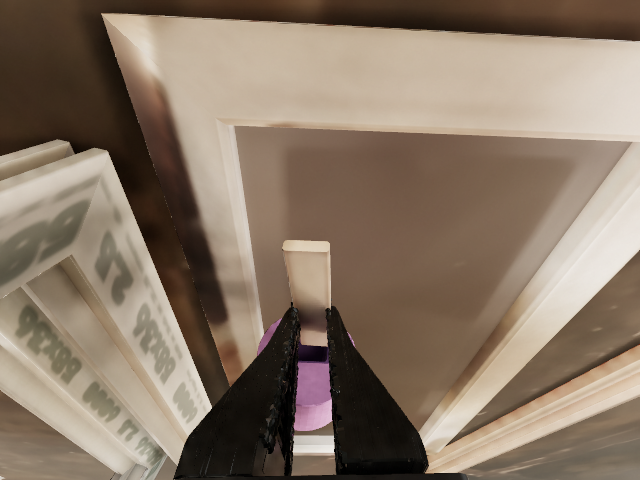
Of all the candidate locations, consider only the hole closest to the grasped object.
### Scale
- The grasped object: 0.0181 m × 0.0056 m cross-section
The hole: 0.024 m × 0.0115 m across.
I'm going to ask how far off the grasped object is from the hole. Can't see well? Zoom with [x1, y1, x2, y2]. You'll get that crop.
[230, 260, 360, 390]
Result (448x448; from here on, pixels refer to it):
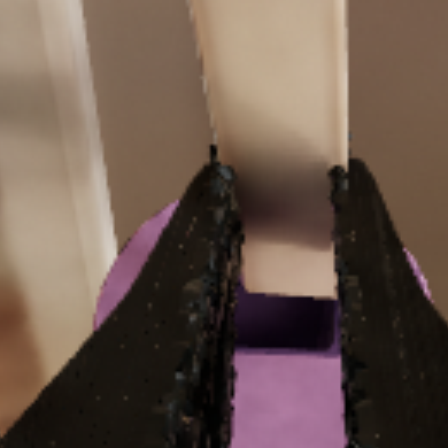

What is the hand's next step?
Tilt the grasped object's rear end 7 degrees right and 7 degrees away from the camera, pivoting on its leading end. Turn it 5 degrees counterclockwise, as seen from its rear end. Shift the grasped object 4 mm left. Then slide it straight in.

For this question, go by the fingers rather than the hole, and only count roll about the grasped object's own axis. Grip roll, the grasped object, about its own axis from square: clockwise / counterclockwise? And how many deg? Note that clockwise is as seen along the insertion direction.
6 degrees clockwise

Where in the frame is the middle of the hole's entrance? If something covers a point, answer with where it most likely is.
[267, 317]

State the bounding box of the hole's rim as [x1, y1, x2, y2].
[197, 284, 335, 351]

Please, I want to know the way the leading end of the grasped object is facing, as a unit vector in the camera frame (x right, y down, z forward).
[0.04, 0.71, 0.70]

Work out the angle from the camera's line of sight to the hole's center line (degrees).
30

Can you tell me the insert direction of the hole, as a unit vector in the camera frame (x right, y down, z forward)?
[-0.09, 0.78, 0.62]

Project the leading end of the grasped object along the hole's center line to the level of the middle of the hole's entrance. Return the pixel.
[291, 315]

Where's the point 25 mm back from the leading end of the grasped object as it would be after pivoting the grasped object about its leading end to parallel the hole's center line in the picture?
[309, 189]
